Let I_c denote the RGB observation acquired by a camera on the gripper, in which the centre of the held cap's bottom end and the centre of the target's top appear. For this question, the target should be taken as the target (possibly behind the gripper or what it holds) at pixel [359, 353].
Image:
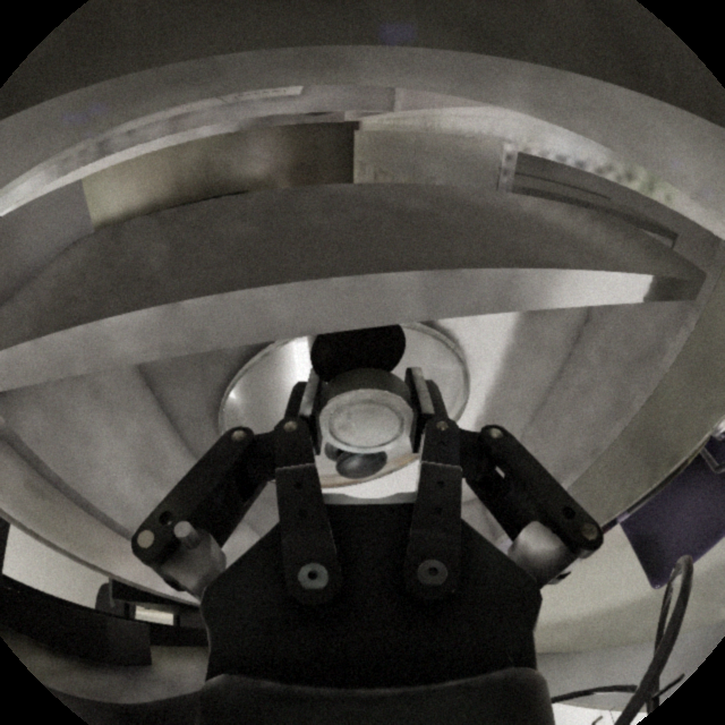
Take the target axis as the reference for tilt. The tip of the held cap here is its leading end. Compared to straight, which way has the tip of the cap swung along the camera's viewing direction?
Away from the camera

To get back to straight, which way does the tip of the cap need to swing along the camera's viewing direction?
Toward the camera

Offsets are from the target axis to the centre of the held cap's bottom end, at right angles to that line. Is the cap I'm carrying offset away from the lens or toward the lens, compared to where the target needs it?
It's offset away from the lens.

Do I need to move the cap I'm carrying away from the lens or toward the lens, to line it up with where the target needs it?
I need to move it toward the lens.

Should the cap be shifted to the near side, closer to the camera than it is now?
Yes

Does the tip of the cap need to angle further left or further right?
Further left

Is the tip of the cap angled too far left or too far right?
Too far right

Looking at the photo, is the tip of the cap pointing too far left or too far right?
It's pointing too far right.
